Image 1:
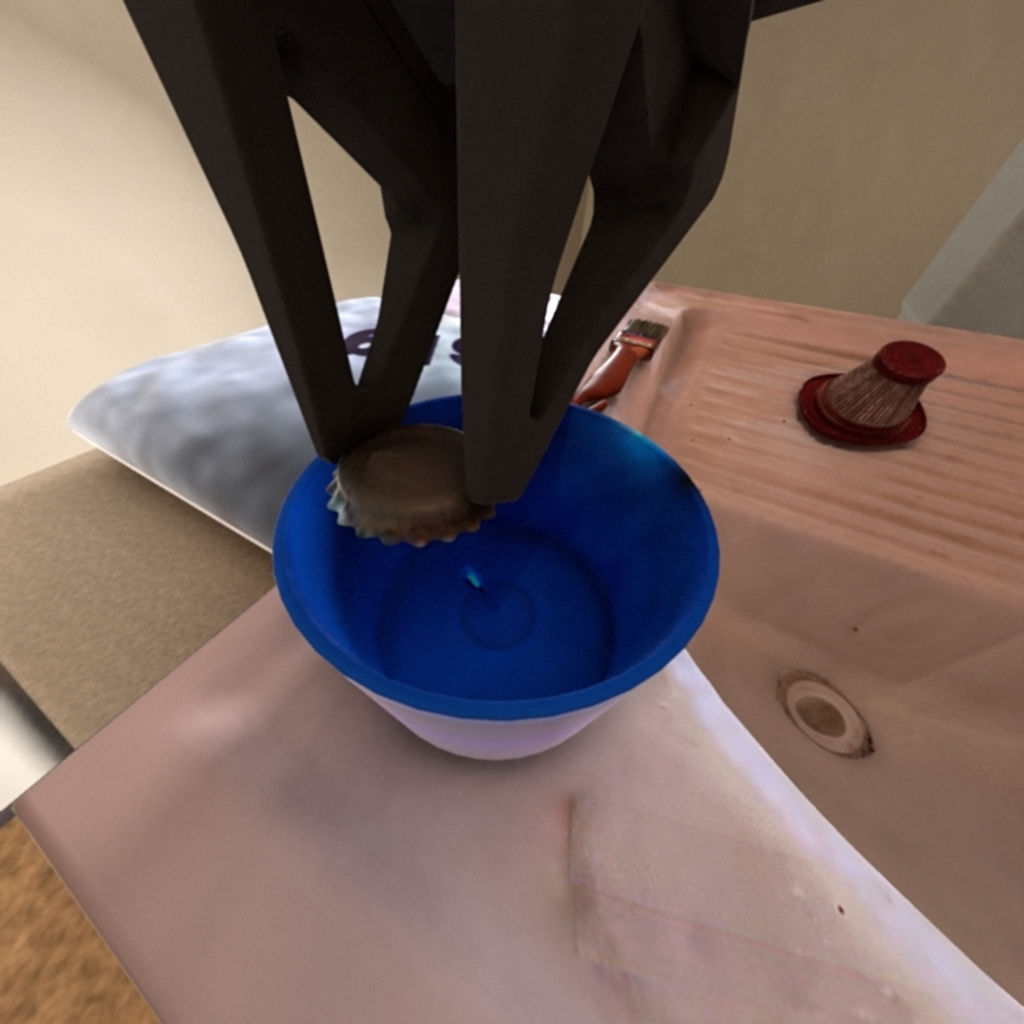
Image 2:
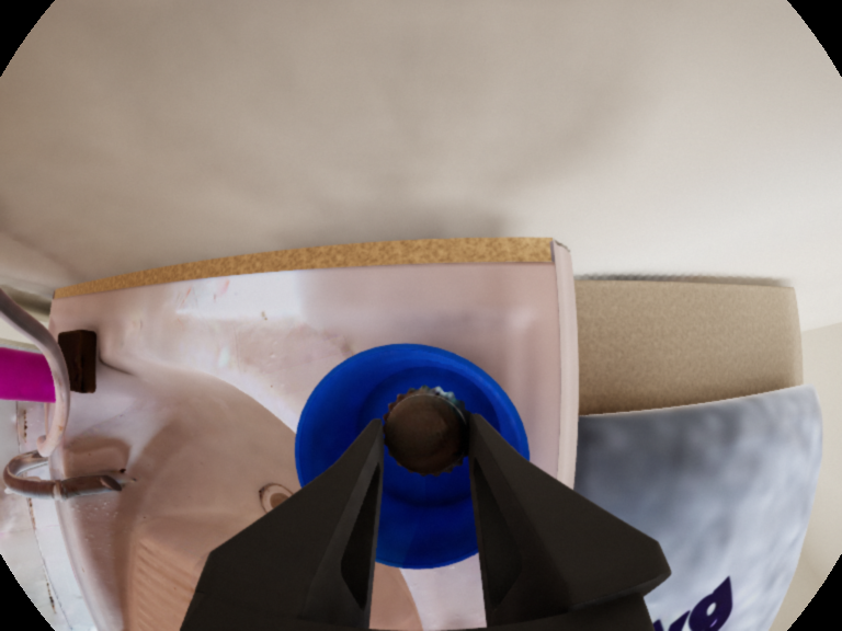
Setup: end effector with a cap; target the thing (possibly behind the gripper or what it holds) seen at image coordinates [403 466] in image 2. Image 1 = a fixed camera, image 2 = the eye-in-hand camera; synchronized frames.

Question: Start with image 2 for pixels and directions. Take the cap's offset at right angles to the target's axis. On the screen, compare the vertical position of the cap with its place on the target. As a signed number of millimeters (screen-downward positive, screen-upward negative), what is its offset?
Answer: -15.2 mm
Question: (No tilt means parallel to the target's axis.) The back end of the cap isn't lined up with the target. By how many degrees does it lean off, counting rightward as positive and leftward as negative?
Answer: -2°
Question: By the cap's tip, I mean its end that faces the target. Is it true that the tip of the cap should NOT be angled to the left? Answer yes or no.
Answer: no
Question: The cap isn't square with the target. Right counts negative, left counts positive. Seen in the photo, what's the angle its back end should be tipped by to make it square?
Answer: -2°
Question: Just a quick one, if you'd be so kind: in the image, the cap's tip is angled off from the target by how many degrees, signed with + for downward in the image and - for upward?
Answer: -4°
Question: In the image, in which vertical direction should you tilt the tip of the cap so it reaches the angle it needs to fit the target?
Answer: Down
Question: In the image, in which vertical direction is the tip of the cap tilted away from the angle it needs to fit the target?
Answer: Up
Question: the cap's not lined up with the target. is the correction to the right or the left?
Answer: to the left
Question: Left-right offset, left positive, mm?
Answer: -10.4 mm
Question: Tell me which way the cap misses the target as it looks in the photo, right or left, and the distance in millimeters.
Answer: Right, 10.4 millimeters
